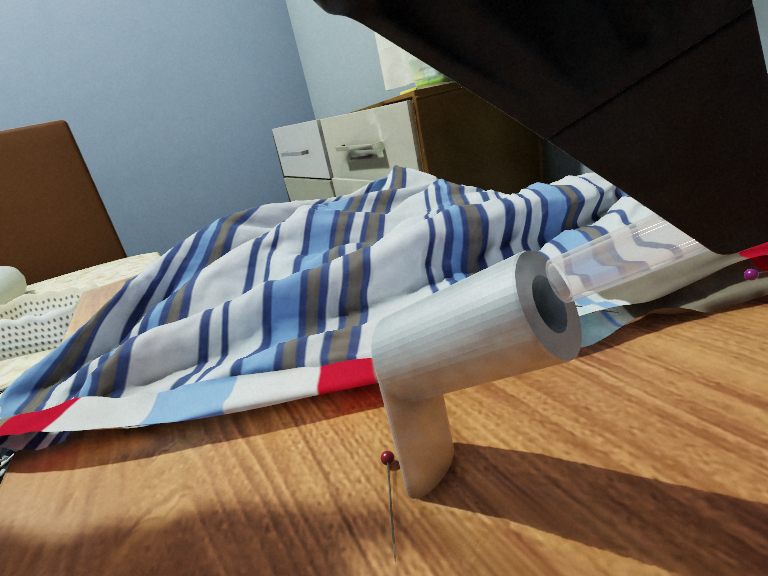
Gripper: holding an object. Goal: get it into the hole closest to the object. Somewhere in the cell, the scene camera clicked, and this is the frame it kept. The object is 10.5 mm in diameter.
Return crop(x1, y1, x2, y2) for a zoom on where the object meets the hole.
crop(520, 180, 750, 410)
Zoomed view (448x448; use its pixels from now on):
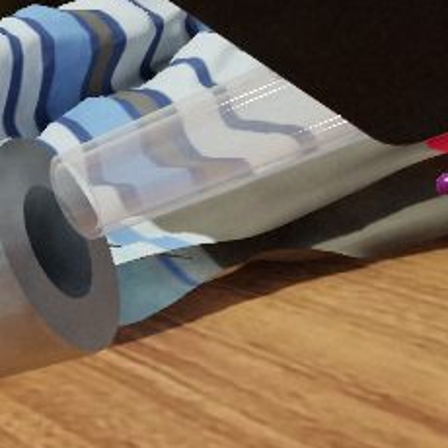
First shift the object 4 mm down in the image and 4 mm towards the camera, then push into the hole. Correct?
Yes. It's already straight, so go ahead.
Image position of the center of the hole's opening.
[58, 240]
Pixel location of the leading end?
[76, 196]
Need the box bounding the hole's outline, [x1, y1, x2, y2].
[23, 185, 92, 298]
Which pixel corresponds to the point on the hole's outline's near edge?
[33, 251]
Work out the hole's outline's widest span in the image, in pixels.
122
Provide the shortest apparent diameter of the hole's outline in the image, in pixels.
53
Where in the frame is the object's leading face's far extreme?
[93, 190]
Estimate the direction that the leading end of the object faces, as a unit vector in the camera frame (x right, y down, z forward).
[-0.65, 0.36, 0.67]
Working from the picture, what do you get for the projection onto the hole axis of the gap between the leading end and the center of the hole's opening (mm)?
2
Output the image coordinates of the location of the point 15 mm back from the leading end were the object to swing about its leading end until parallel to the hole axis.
[208, 144]
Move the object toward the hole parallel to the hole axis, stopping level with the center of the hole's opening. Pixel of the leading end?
[58, 203]
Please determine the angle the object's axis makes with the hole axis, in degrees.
0
